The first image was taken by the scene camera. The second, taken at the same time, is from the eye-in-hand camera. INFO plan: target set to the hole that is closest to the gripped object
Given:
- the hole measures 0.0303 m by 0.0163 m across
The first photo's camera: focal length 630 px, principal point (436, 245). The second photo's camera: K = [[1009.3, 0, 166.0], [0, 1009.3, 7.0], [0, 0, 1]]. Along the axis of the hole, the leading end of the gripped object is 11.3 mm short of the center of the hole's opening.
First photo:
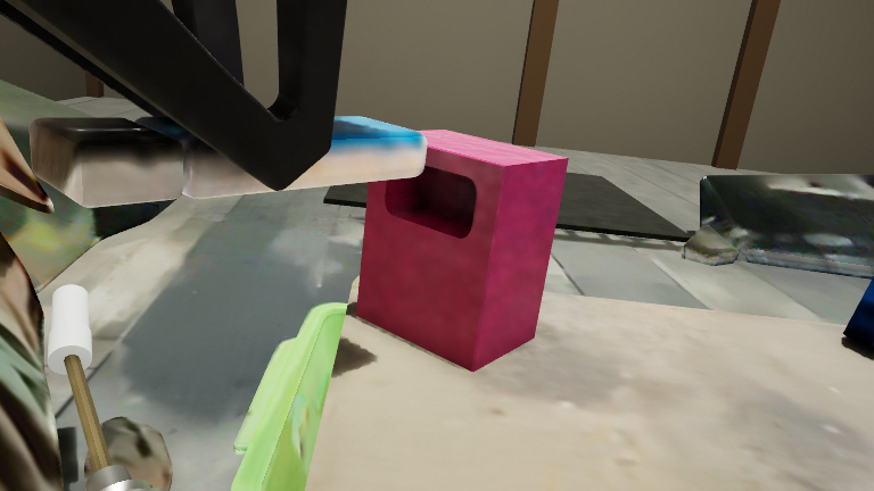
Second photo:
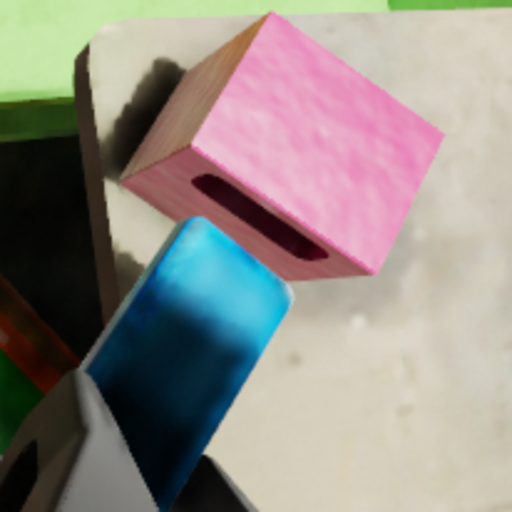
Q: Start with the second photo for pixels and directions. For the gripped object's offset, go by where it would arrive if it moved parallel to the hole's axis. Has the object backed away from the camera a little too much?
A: No
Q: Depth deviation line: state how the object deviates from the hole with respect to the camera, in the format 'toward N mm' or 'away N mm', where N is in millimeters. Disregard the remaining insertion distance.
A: toward 14 mm
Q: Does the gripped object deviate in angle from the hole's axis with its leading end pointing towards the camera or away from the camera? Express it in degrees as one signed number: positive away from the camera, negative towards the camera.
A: 1
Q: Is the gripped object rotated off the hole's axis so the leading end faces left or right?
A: right
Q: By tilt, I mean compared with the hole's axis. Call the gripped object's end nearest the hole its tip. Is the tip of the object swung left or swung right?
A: It's swung right.
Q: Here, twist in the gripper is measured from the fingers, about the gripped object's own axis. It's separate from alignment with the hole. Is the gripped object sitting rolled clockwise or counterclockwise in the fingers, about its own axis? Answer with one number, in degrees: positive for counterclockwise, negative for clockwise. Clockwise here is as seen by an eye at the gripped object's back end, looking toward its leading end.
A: 8
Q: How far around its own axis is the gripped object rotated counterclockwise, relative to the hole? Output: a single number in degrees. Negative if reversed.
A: -1
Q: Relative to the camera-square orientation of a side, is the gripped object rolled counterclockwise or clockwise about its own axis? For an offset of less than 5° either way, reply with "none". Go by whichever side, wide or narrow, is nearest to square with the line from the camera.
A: clockwise
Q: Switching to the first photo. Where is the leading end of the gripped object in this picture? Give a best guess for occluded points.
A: (394, 145)
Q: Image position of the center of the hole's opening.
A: (428, 197)
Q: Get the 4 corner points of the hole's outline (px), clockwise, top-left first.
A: (389, 155), (478, 180), (469, 242), (383, 212)
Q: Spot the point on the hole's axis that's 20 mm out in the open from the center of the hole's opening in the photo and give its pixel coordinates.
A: (376, 205)
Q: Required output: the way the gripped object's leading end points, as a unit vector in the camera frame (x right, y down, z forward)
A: [0.66, -0.15, 0.73]
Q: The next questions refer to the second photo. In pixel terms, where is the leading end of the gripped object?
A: (240, 251)
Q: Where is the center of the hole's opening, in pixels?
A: (258, 218)
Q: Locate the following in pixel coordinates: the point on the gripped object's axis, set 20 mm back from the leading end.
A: (181, 344)
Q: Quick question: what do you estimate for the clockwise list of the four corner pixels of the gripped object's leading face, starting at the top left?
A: (182, 214), (199, 209), (302, 291), (280, 291)
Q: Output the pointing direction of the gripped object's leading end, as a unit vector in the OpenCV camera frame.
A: [0.56, -0.73, 0.40]
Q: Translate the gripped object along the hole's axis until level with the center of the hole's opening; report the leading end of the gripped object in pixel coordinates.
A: (269, 200)
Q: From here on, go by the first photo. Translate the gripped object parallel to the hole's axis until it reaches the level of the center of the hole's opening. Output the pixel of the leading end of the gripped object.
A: (423, 143)
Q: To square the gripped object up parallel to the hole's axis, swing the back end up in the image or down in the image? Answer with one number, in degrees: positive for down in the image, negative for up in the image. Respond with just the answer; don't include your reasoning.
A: 1
